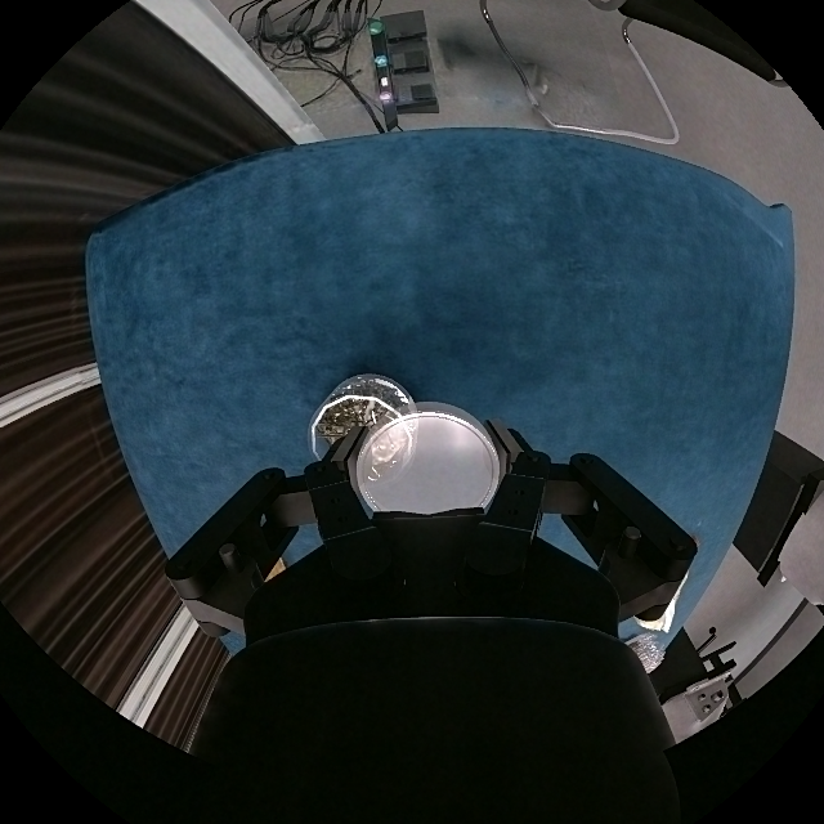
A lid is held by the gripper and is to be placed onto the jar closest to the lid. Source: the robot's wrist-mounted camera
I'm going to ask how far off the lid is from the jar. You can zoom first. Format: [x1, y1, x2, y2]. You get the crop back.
[250, 220, 660, 630]
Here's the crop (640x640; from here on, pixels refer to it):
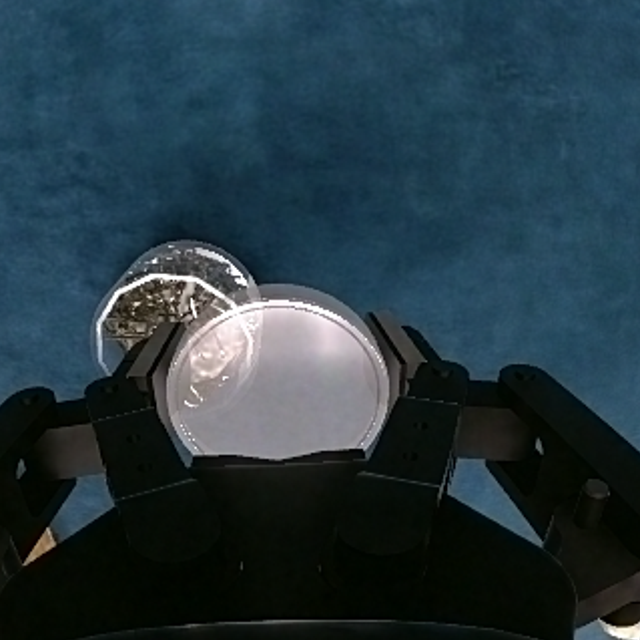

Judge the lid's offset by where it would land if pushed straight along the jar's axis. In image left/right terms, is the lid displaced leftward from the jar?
No

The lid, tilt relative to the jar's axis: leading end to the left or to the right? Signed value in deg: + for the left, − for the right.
+1

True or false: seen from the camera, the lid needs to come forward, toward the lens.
False

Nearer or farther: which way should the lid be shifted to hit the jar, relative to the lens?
Farther

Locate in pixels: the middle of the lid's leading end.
(277, 385)

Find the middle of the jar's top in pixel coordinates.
(172, 350)

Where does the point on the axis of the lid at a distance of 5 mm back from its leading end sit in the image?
(277, 395)

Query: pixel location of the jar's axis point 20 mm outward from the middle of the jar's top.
(159, 381)

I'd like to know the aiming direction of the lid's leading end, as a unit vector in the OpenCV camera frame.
[0.03, -0.35, 0.94]

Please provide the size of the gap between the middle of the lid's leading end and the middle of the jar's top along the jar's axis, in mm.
23.4 mm

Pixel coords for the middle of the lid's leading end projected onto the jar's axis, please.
(157, 387)
